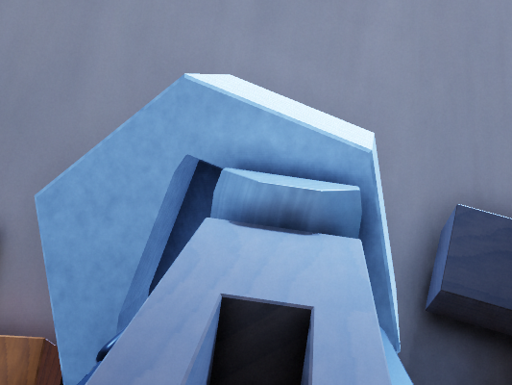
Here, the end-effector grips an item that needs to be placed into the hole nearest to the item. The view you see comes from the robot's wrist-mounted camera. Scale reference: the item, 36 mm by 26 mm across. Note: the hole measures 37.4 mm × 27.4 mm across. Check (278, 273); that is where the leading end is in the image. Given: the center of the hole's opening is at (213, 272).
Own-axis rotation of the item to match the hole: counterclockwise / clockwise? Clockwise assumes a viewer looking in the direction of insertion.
clockwise
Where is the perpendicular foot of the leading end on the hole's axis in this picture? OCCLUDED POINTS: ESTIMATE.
(210, 276)
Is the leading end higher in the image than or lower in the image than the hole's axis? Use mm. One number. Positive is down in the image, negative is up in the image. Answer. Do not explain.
-0.7
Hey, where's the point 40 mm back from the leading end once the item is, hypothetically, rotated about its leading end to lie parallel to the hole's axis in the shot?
(233, 358)
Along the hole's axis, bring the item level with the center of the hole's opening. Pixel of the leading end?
(279, 270)
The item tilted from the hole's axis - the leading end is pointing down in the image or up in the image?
up
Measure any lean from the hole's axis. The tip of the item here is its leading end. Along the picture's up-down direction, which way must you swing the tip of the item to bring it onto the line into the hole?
Downward
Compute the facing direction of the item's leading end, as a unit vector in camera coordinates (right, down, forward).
[0.00, -0.07, 1.00]
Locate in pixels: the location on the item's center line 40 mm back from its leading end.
(258, 368)
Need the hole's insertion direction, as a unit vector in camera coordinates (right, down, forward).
[0.08, -0.04, 1.00]
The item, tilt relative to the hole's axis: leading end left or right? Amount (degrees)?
left, 5°
